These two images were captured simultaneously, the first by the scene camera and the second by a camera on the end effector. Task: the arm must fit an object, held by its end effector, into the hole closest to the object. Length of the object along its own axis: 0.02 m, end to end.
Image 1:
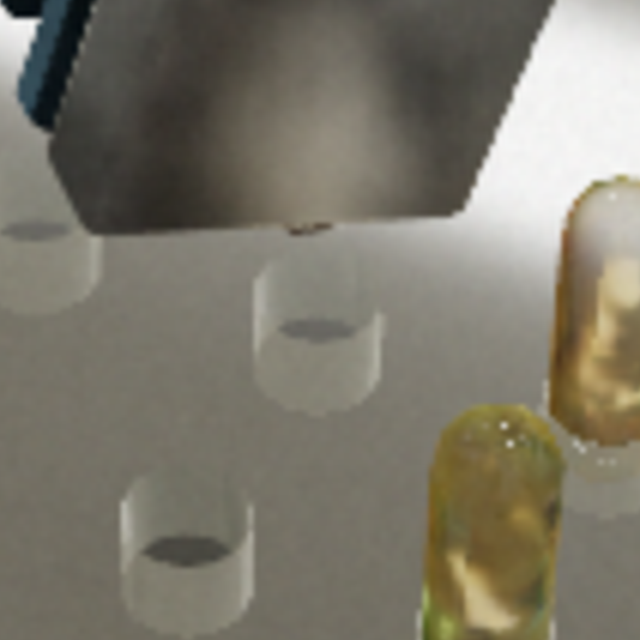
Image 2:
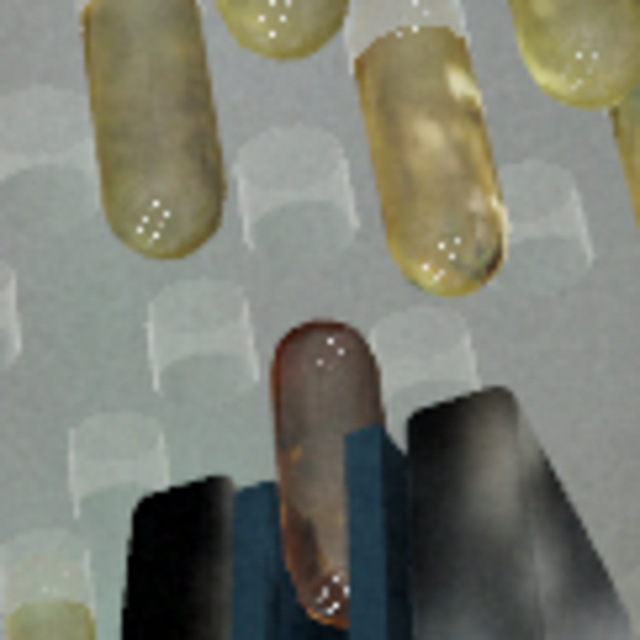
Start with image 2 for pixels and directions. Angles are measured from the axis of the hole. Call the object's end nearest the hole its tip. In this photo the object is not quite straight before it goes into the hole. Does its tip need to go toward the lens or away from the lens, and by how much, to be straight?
Toward the lens, 8°
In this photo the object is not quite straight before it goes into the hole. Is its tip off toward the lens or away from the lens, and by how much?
Away from the lens, 8°
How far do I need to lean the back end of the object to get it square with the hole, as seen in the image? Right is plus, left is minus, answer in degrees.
3°
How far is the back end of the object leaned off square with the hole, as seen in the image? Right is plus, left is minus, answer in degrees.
-3°
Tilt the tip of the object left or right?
Left
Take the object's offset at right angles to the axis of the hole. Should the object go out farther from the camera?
No
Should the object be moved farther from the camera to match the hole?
No
